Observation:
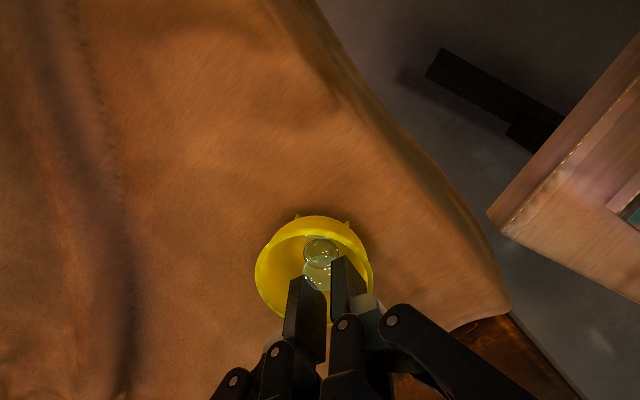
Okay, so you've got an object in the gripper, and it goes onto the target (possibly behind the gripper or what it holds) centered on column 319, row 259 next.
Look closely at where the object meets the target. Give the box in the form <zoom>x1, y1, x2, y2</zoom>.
<zoom>270, 190, 380, 300</zoom>
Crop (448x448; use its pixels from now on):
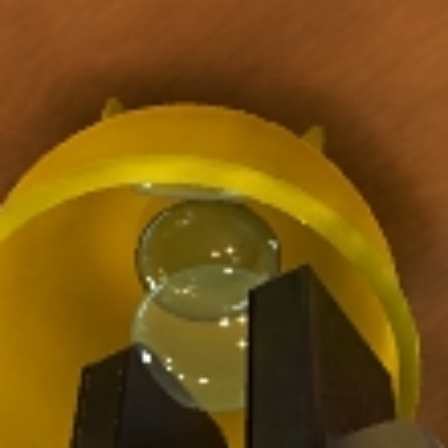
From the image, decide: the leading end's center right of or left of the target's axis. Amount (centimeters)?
right, 0.27 cm
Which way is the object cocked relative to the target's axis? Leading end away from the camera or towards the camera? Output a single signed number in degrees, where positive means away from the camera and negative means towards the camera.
-2
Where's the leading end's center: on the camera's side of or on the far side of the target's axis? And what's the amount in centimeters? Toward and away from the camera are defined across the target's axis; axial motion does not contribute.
camera's side, 0.94 cm
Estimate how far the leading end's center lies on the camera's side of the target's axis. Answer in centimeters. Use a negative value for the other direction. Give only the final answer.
0.94
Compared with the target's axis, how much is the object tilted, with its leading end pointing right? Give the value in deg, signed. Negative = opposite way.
-1
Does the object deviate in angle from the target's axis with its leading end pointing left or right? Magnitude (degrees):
left, 1°
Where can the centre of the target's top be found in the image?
(203, 284)
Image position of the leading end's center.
(218, 324)
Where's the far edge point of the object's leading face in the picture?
(208, 388)
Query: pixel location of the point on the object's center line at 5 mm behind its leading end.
(215, 351)
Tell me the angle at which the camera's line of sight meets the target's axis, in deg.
35°
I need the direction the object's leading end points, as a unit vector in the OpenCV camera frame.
[0.08, -0.46, 0.88]
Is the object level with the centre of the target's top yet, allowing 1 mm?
no
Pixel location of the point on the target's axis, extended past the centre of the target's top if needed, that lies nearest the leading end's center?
(187, 382)
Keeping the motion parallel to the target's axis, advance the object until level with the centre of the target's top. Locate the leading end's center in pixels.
(231, 229)
